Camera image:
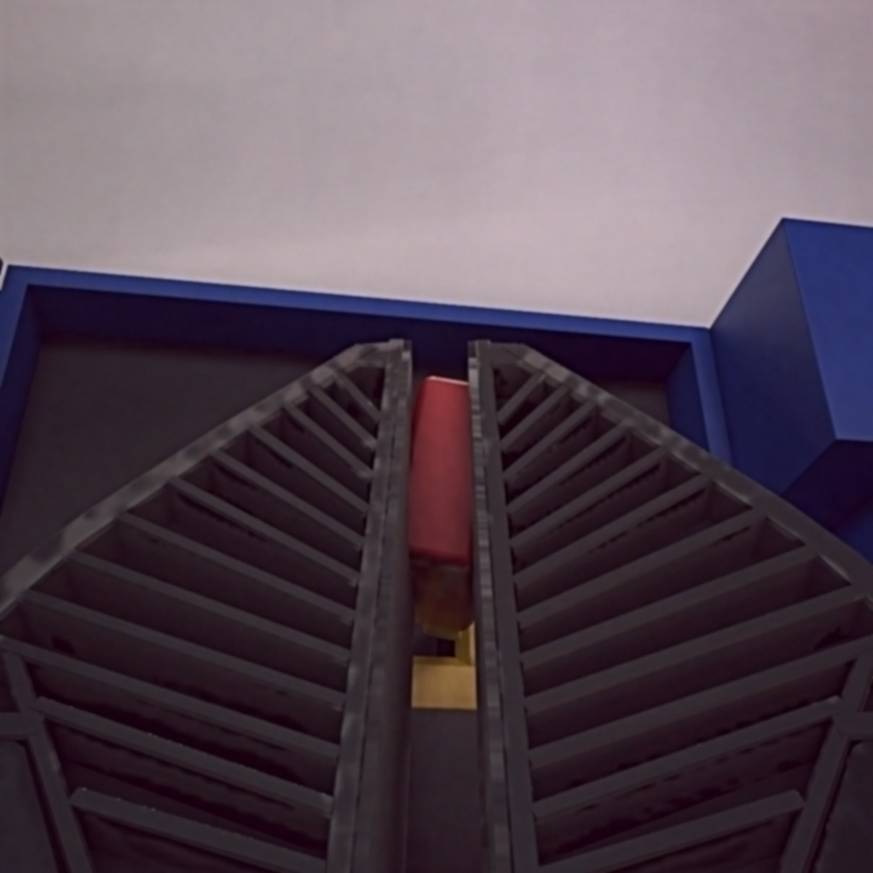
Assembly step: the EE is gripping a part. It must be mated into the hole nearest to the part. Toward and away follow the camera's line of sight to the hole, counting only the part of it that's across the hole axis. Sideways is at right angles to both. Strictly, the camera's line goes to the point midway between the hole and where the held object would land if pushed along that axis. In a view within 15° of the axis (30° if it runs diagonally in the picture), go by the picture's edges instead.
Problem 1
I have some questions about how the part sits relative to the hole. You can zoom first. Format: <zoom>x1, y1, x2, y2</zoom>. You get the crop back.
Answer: <zoom>270, 400, 620, 750</zoom>
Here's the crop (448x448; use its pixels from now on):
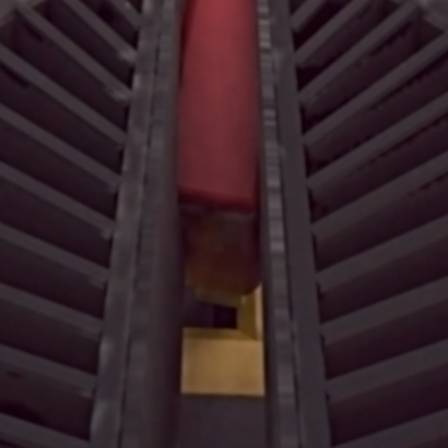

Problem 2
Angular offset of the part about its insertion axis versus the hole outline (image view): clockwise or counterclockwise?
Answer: clockwise

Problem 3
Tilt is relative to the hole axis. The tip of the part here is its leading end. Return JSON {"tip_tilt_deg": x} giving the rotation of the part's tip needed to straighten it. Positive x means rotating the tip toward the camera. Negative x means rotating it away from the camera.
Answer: {"tip_tilt_deg": 11}

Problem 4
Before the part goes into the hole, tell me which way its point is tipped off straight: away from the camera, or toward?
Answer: Away

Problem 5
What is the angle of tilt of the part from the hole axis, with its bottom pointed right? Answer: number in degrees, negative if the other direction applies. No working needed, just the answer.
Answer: 6

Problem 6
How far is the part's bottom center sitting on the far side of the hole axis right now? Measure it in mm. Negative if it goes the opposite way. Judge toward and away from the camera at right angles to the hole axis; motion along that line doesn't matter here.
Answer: 1

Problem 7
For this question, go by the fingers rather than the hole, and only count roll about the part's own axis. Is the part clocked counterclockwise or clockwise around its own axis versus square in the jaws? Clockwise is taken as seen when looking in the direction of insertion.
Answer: clockwise

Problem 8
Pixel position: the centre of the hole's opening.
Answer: [208, 258]

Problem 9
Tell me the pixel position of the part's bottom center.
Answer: [231, 244]

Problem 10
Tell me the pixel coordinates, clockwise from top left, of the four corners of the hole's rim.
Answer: [169, 184], [247, 189], [250, 335], [167, 331]

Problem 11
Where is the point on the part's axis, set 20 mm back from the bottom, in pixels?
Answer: [229, 183]

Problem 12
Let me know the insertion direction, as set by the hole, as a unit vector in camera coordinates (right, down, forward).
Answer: [-0.15, 0.50, 0.85]

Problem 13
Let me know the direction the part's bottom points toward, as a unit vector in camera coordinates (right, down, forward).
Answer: [0.02, 0.39, 0.92]

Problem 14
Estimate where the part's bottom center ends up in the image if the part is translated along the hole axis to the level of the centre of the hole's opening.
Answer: [226, 255]

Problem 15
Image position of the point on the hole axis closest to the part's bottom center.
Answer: [213, 247]

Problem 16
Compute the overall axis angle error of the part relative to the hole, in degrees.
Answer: 12 deg
